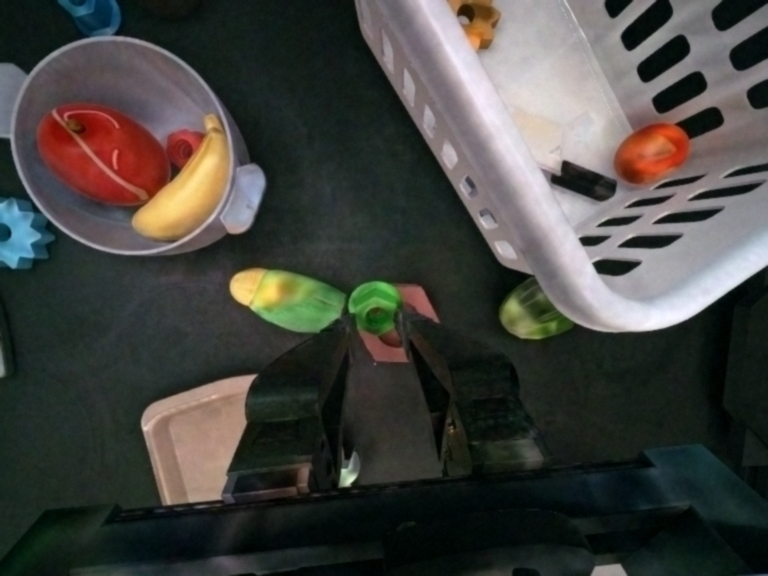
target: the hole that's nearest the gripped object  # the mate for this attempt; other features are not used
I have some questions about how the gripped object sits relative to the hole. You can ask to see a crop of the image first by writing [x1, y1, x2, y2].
[310, 210, 500, 400]
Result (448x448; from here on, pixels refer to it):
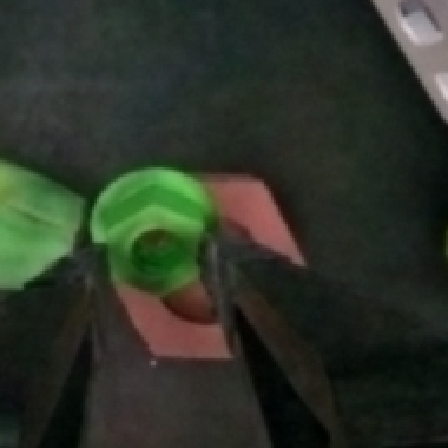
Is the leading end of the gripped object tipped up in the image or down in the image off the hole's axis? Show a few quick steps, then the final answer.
Leading end at (154, 225)
10 mm back along its center line: (156, 245)
If it were straight, that would be at (155, 231)
The difference has a component of 14.6 px down in the image
At about 4.05 px/mm, that's 14.6 / 4.05 = 3.6 mm
Its back end leans asin(3.6 / 10) = 21° that way, so its leading end points up in the image
=> up
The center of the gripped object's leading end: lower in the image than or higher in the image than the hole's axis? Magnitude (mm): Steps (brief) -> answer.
Leading end at (154, 225), hole at (208, 270)
Gap along the axis ≈ 23.7 mm
Pushed straight in, it lands at (154, 213)
Its miss has a component of 57.2 px up in the image
Scale that way ≈ 3.28 px/mm
Offset = 57.2 / 3.28 = 17.4 mm
=> higher, 17.4 mm
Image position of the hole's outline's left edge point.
(151, 270)
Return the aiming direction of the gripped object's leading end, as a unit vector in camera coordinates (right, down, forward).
[-0.07, -0.44, 0.90]
